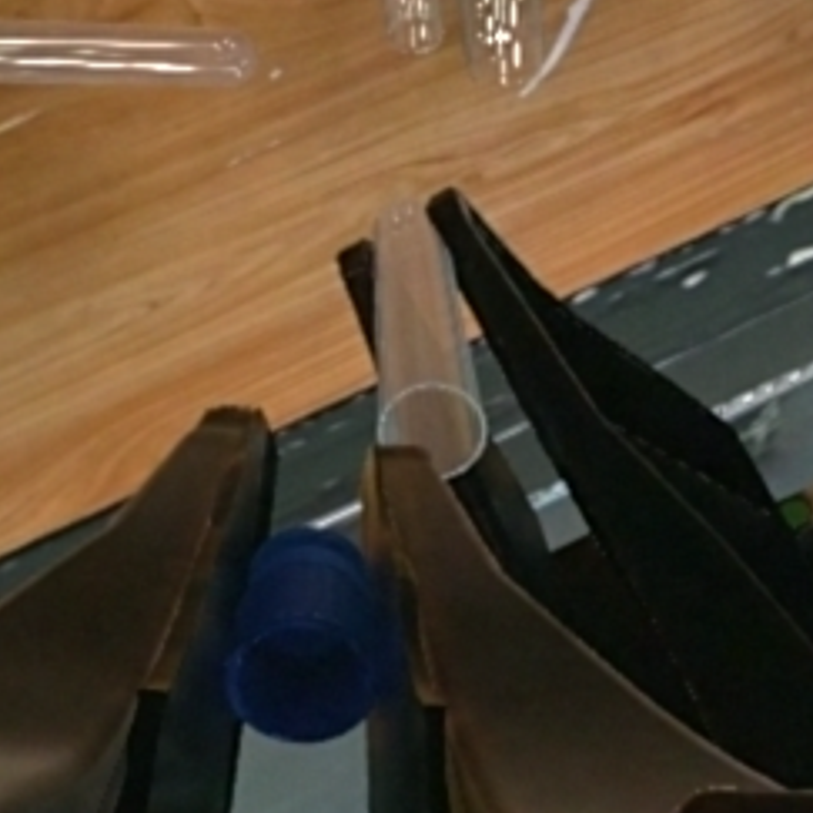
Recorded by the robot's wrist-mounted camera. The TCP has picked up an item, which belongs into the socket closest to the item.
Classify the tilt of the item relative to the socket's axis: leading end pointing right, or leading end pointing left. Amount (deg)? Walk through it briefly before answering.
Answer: Leading end at x=309, y=567
10 mm back along its center line: x=305, y=633
If it were straight, that would be at x=306, y=629
The difference has a component of 1.6 px left
At about 11.53 px/mm, that's 1.6 / 11.53 = 0.1 mm
Its back end leans asin(0.1 / 10) = 1° that way, so its leading end points right
So: 1° right
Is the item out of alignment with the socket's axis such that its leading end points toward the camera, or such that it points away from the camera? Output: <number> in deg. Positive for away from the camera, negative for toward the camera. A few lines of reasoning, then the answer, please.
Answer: Leading end at x=309, y=567
10 mm back along its center line: x=305, y=633
If it were straight, that would be at x=306, y=629
The difference has a component of 3.9 px away from the camera
At about 9.82 px/mm, that's 3.9 / 9.82 = 0.4 mm
Its back end leans asin(0.4 / 10) = 2° that way, so its leading end points toward the camera
So: -2
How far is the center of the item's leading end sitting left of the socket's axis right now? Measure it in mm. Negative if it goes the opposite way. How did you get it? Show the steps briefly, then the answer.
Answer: Leading end at x=309, y=567, socket at x=432, y=431
Gap along the axis ≈ 30.3 mm
Pushed straight in, it lands at x=317, y=423
Its miss has a component of 114.6 px left
Scale that way ≈ 8.86 px/mm
Offset = 114.6 / 8.86 = 12.9 mm
So: +12.9
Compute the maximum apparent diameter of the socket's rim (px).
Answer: 101
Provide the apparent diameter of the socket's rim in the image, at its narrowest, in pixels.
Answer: 90
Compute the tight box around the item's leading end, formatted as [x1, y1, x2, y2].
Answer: [251, 517, 368, 616]
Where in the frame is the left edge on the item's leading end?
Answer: x=250, y=569
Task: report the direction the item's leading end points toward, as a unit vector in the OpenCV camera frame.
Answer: [0.02, -0.39, 0.92]
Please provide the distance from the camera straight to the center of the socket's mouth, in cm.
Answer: 16.3 cm
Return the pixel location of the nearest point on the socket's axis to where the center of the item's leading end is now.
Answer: x=448, y=577
